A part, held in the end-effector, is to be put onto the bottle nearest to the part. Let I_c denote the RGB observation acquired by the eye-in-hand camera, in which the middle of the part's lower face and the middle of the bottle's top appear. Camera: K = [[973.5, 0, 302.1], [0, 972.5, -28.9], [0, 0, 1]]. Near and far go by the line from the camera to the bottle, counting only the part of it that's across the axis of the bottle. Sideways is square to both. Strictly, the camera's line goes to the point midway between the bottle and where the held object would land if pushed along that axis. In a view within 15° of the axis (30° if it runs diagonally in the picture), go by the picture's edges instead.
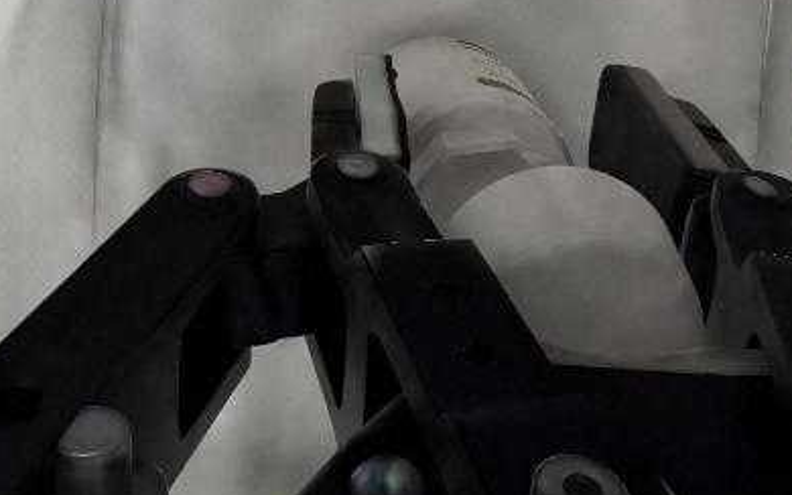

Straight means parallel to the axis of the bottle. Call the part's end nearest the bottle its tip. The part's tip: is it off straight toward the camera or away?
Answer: Toward, by 6°.
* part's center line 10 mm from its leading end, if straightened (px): [570, 323]
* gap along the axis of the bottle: 30 mm
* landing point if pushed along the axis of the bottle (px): [504, 216]
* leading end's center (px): [550, 290]
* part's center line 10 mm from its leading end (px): [570, 333]
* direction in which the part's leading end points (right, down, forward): [0.01, -0.19, 0.98]
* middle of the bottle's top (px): [489, 224]
